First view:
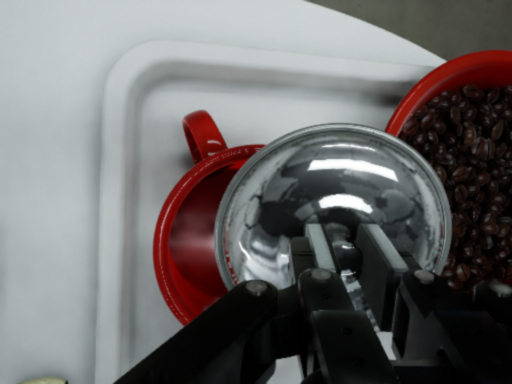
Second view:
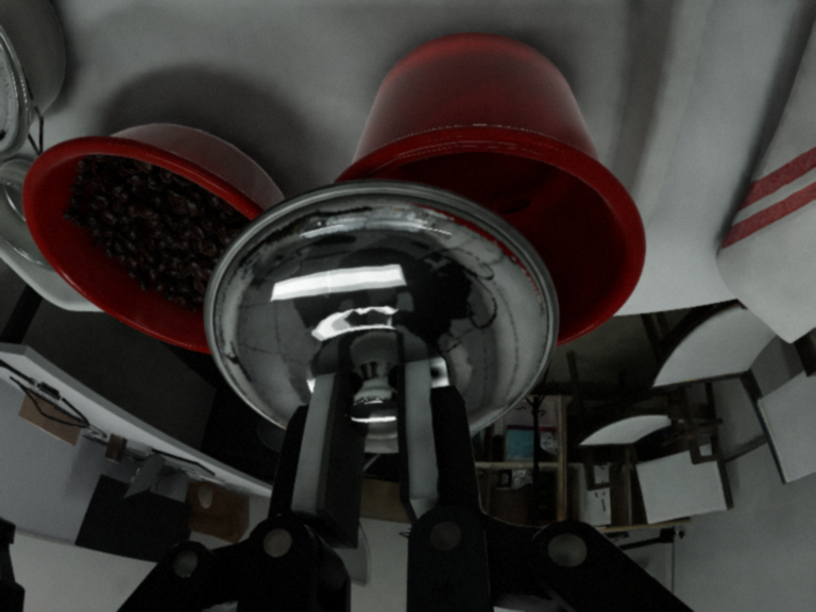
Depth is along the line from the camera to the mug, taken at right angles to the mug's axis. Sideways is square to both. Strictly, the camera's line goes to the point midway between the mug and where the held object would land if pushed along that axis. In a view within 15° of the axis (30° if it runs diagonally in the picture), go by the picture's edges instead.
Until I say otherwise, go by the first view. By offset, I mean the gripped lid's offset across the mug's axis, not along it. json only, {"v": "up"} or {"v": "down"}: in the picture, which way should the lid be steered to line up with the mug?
{"v": "down"}
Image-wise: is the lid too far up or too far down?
Too far up
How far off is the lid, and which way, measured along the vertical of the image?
13.3 mm toward the top
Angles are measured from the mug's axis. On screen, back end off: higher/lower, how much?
Lower, 20.3°
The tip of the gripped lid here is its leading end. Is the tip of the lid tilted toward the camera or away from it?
away
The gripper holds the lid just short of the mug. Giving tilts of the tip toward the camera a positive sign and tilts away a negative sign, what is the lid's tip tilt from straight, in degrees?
-4.0°
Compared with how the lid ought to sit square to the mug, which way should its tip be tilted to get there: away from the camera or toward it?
Toward it
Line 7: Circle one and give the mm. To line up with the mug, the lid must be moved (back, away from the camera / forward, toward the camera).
Forward, toward the camera, 21.8 mm
